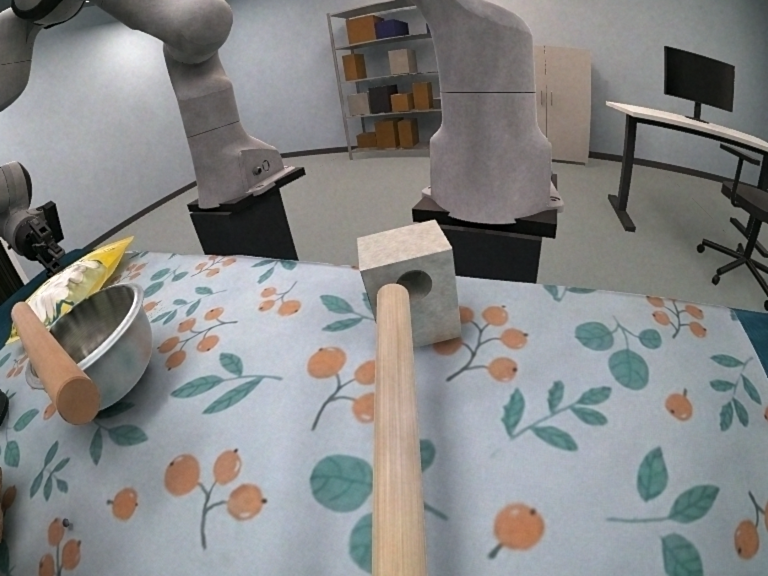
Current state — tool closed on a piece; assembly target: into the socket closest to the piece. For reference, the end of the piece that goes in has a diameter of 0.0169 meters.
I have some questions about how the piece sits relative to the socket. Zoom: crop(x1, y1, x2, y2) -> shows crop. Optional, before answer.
crop(280, 240, 450, 410)
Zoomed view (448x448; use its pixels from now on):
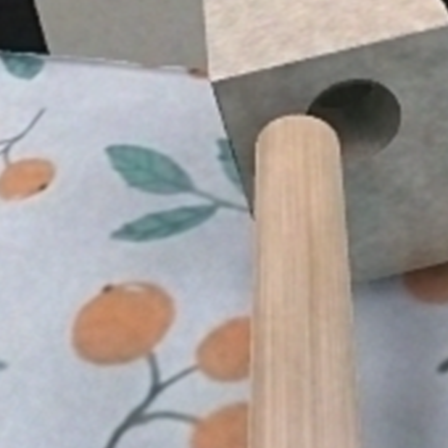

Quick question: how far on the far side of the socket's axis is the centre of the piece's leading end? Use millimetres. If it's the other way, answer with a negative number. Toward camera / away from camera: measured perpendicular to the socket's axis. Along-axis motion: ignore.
-9.3

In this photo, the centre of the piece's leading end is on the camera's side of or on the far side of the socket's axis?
camera's side

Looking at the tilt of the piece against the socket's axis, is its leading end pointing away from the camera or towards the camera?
towards

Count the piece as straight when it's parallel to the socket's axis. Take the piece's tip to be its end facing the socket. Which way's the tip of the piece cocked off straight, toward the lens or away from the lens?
Toward

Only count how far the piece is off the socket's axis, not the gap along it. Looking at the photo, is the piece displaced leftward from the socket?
Yes

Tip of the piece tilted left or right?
Right

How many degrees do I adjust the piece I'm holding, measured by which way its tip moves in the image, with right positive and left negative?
-7°
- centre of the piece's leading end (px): (297, 145)
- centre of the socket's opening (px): (353, 121)
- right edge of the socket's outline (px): (400, 108)
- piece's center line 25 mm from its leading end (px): (300, 232)
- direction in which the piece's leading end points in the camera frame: [0.00, -0.62, 0.79]
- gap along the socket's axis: 16.4 mm
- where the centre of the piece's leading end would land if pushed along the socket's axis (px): (288, 102)
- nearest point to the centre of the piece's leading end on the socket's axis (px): (366, 164)
